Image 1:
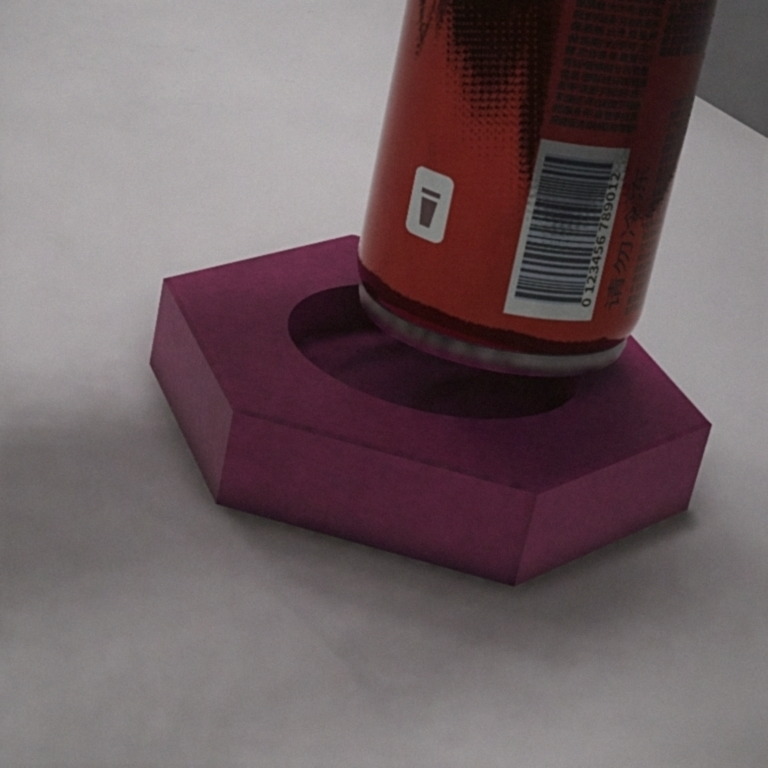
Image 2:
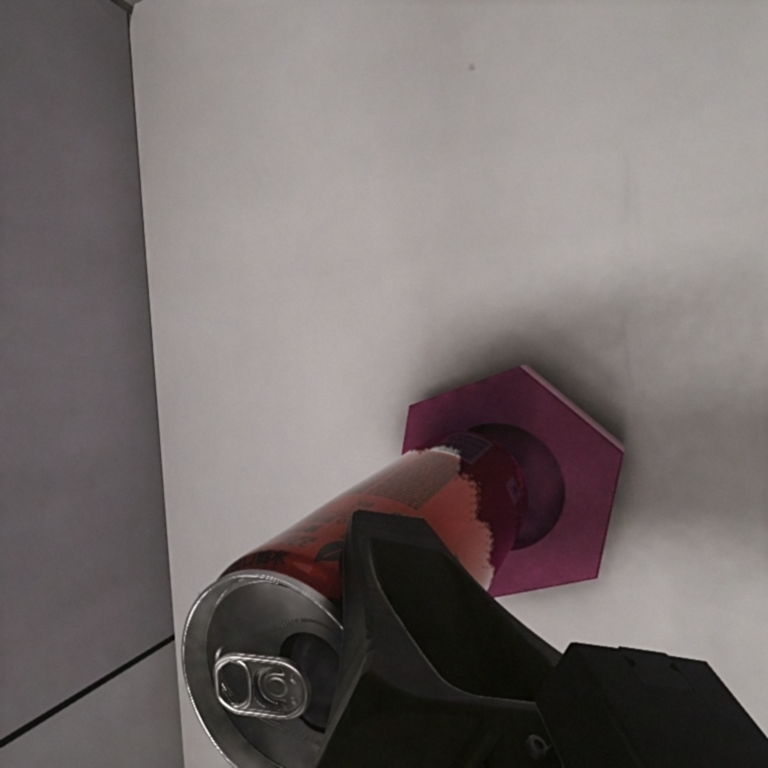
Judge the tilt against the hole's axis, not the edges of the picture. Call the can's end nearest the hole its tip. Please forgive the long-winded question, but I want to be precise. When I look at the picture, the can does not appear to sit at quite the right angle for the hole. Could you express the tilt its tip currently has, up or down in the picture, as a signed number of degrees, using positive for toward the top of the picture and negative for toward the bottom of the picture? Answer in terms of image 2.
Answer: +4°
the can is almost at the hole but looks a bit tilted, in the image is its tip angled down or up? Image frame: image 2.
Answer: its tip is angled up.
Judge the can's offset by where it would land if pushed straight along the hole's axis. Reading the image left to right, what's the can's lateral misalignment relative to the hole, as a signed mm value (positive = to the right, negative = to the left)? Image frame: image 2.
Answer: -12 mm
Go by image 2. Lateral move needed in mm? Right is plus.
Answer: 12 mm
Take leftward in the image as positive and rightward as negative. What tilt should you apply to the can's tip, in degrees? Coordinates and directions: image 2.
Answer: 2°
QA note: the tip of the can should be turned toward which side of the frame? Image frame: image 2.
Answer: Left
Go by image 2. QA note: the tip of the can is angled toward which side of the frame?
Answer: Right
